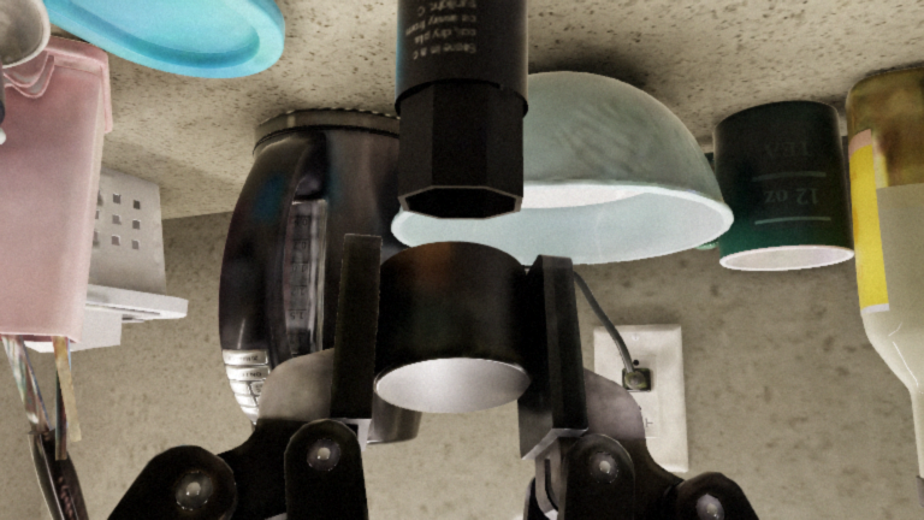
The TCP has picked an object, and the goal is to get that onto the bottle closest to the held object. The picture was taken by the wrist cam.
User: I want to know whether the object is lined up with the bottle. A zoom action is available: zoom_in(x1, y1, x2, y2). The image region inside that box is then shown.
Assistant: zoom_in(290, 140, 570, 420)
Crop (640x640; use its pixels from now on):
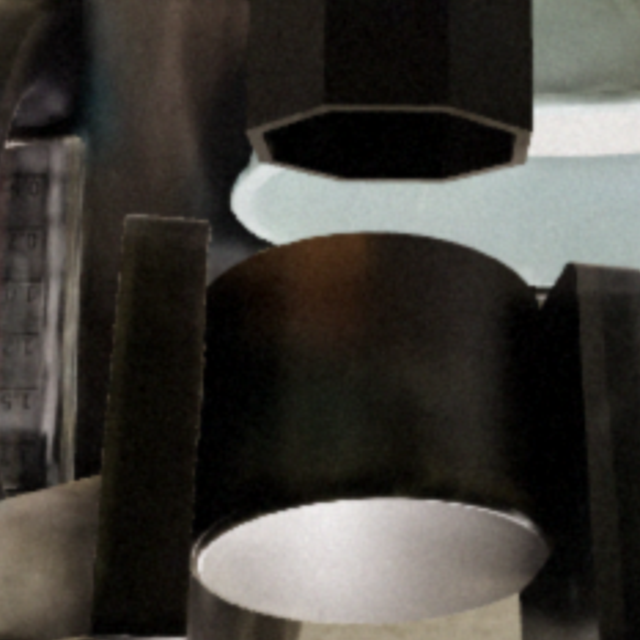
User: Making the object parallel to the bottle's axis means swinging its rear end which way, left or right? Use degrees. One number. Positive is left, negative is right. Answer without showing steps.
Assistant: 2
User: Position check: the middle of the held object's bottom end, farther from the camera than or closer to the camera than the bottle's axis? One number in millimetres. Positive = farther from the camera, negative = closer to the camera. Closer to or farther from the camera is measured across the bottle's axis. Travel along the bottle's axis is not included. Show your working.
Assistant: Leading end at (366, 323), bottle at (389, 148)
Gap along the axis ≈ 16.0 mm
Pushed straight on, it lands at (369, 163)
Its miss has a component of 15.7 px farther from the camera
Scale that way ≈ 2.75 px/mm
Offset = 15.7 / 2.75 = 5.7 mm
Final answer: 5.7
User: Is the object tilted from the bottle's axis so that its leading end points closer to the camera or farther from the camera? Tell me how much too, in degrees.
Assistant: 20° farther
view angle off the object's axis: 61°
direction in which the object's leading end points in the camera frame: [-0.02, -0.85, 0.52]
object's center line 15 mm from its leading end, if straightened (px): (364, 479)
